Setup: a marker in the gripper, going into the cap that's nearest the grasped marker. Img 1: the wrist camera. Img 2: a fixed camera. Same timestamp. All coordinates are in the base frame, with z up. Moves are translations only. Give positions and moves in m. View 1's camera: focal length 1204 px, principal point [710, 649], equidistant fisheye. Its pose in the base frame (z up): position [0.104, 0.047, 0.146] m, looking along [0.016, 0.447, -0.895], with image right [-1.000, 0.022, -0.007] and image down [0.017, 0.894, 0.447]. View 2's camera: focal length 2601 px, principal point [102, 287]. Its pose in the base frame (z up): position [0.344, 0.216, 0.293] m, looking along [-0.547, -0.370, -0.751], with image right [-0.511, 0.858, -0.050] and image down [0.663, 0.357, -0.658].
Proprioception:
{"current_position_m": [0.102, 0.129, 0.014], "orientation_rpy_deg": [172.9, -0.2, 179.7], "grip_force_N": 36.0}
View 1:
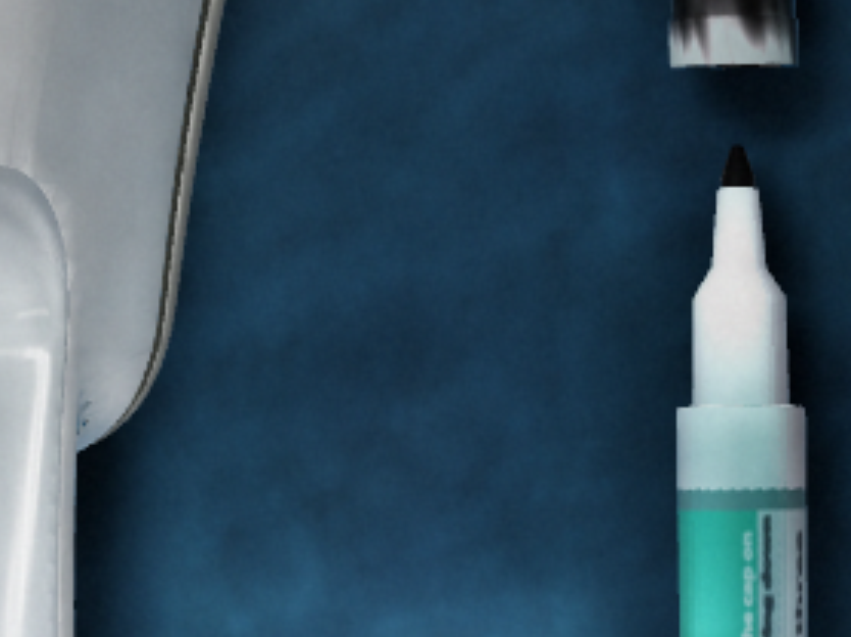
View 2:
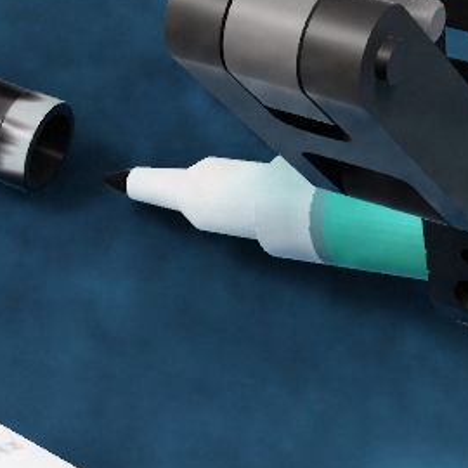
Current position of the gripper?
[0.102, 0.129, 0.014]
